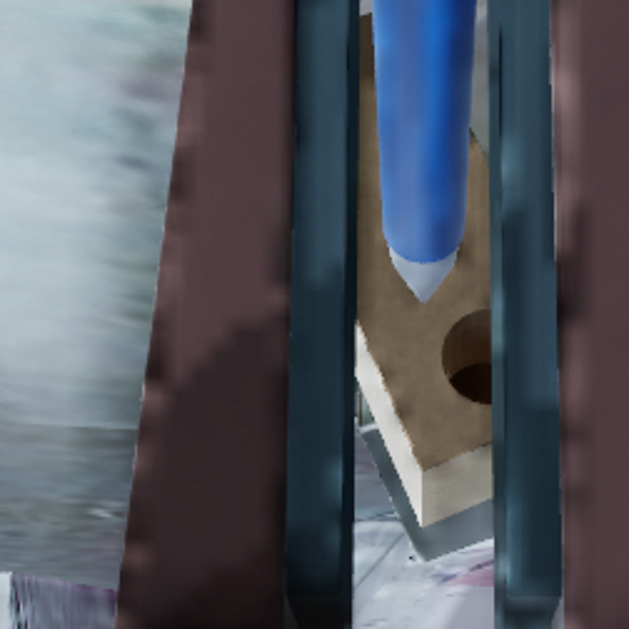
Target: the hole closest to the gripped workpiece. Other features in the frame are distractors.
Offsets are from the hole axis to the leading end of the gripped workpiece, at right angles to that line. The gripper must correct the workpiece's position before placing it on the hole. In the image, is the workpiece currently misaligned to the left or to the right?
To the left

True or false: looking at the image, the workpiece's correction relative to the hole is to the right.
True

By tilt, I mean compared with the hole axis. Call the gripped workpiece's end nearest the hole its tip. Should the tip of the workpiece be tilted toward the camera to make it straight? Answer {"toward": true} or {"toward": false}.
{"toward": false}

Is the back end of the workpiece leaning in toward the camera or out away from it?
away

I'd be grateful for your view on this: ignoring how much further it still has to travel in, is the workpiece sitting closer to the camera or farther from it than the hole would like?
closer

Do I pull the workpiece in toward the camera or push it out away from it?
Push it out away from the camera, 5.3 mm.

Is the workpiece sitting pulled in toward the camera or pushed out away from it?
Pulled in toward the camera, 5.3 mm.
